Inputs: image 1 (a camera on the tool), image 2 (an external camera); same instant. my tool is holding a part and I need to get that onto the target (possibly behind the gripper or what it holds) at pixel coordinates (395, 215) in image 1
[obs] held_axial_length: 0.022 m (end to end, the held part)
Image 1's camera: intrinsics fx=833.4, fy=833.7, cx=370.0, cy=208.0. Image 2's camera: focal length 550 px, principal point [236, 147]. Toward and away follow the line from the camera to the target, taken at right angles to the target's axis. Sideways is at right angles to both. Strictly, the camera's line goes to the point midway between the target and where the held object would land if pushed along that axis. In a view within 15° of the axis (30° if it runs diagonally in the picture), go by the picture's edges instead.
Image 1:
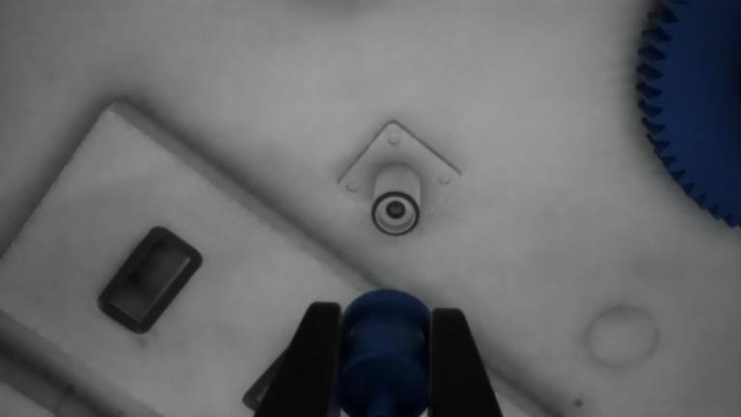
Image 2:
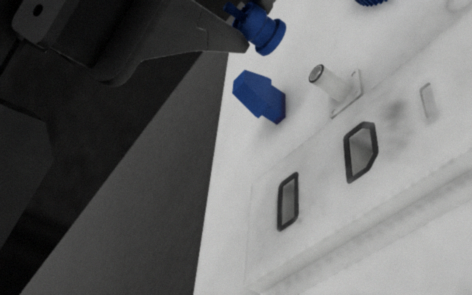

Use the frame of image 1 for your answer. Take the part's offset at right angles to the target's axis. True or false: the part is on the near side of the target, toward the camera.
False
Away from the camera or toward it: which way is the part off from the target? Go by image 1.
away
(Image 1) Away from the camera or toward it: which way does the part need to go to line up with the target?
toward
